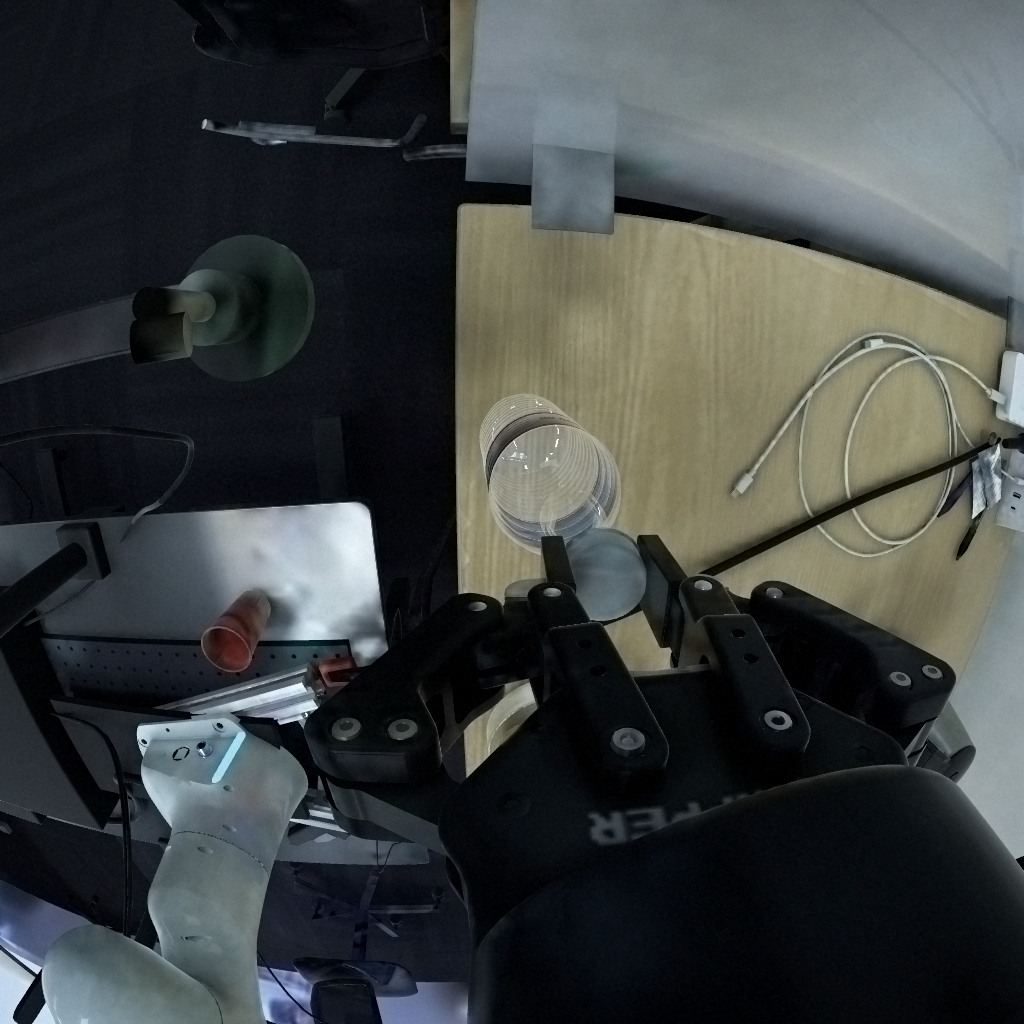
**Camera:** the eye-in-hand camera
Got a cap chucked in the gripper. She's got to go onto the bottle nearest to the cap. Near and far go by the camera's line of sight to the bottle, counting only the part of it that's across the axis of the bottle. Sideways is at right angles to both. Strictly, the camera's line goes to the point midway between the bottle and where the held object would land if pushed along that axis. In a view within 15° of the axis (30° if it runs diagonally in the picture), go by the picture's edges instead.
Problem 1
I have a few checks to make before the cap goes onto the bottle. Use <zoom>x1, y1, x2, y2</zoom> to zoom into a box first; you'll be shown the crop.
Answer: <zoom>510, 520, 660, 670</zoom>
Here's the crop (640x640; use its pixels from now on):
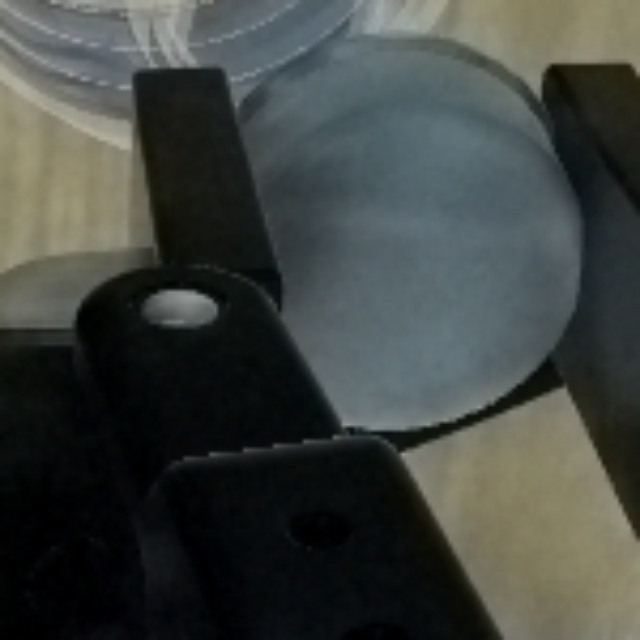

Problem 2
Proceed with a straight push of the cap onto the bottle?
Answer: Not yet. Swing the cap's back end 4 degrees to the right and 3 degrees away from the viewer, pivoting on its leading end. Then slide it straight on.

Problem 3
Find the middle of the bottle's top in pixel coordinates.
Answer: [285, 33]

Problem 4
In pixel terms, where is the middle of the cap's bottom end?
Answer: [383, 205]

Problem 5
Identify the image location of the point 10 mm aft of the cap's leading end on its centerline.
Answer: [405, 264]

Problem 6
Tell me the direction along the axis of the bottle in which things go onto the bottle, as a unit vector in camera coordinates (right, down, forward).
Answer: [-0.09, -0.34, 0.94]

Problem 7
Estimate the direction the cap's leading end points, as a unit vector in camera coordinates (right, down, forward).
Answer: [-0.01, -0.34, 0.94]

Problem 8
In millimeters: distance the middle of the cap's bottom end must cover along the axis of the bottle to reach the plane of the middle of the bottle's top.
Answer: 36.0 mm

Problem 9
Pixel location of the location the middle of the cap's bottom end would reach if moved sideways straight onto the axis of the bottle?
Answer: [382, 203]

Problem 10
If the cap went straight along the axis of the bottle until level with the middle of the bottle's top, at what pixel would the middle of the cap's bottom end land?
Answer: [286, 35]

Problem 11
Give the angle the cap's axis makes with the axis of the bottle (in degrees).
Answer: 5 degrees
